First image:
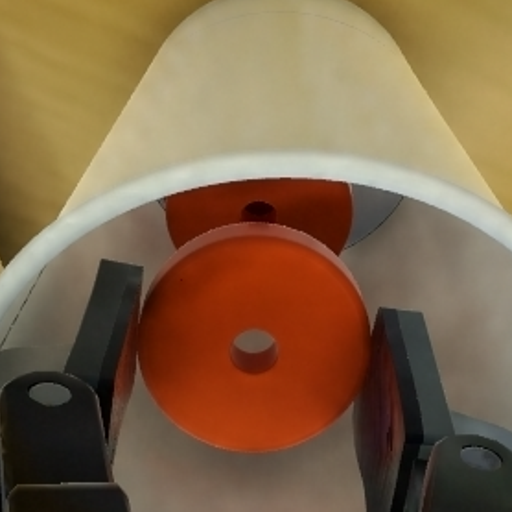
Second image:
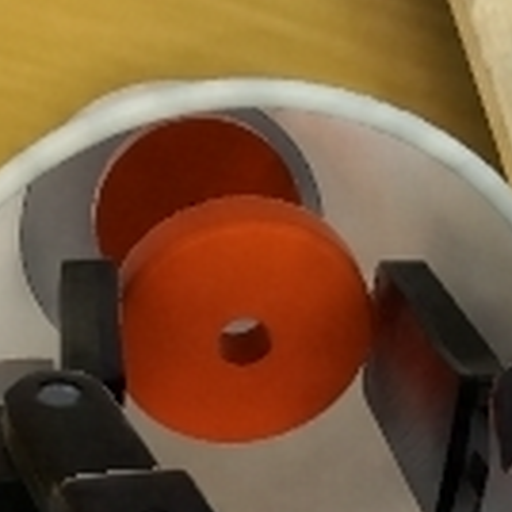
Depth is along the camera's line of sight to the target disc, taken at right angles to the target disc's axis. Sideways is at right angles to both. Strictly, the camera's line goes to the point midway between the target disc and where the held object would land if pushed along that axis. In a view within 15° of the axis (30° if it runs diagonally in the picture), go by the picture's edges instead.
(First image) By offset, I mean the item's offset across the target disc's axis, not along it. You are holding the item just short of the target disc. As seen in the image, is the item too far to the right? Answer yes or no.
No
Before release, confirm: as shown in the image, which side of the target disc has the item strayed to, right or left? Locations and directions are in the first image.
Left
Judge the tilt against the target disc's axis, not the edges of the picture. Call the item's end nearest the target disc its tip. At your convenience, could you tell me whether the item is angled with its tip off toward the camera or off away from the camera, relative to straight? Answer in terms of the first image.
Away
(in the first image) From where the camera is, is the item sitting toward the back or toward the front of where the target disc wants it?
front
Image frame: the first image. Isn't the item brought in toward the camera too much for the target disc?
Yes
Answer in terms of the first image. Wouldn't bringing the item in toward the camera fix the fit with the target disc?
No
